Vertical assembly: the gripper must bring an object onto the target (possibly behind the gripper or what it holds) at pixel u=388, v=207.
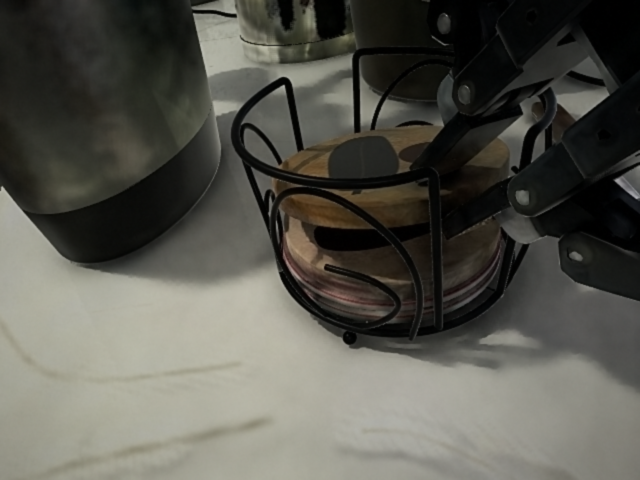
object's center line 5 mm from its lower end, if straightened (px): [386, 168]
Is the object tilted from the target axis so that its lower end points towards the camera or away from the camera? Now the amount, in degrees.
towards, 11°
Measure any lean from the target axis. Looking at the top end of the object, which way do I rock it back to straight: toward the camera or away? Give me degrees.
Toward the camera, 11°
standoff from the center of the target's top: 16 mm
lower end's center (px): [387, 178]
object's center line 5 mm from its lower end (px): [386, 167]
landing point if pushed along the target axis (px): [388, 207]
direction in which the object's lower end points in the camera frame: [0.16, 0.88, 0.45]
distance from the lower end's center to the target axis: 1 mm
